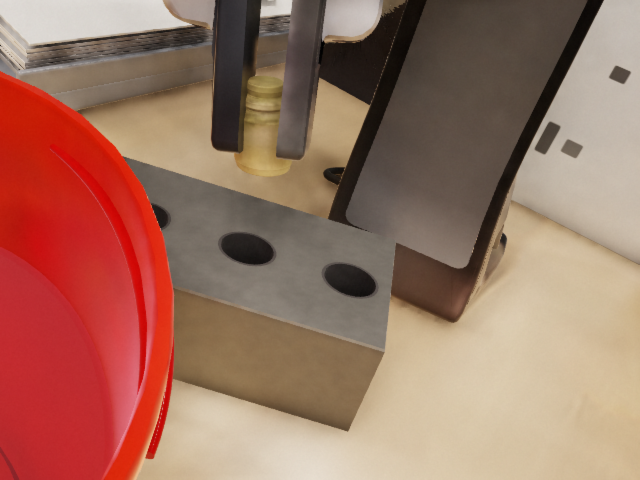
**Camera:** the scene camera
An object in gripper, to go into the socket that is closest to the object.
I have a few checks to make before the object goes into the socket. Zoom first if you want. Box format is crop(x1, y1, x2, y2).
crop(130, 30, 400, 300)
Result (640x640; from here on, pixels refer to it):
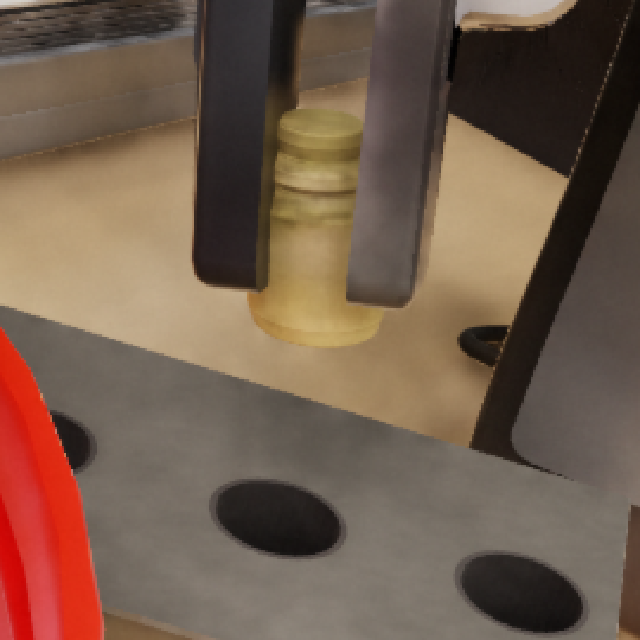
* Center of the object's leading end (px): [315, 323]
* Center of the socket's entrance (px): [278, 517]
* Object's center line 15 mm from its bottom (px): [320, 188]
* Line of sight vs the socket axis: 52°
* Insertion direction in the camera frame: [-0.25, 0.78, 0.58]
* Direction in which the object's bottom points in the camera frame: [-0.08, 0.83, 0.54]
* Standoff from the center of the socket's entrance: 29.1 mm
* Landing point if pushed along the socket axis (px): [268, 531]
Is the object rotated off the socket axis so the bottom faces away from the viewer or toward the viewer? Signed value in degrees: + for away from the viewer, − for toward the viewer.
-3
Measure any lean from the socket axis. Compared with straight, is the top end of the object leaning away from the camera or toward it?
Away
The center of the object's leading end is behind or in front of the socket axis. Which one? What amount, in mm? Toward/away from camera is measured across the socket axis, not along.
3.1 mm in front
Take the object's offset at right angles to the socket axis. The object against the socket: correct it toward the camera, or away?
away
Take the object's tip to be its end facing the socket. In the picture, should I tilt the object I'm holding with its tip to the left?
Yes
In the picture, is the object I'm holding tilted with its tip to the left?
No
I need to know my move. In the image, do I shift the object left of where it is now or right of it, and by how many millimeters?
Right of it, 0.8 mm
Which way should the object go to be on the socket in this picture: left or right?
right
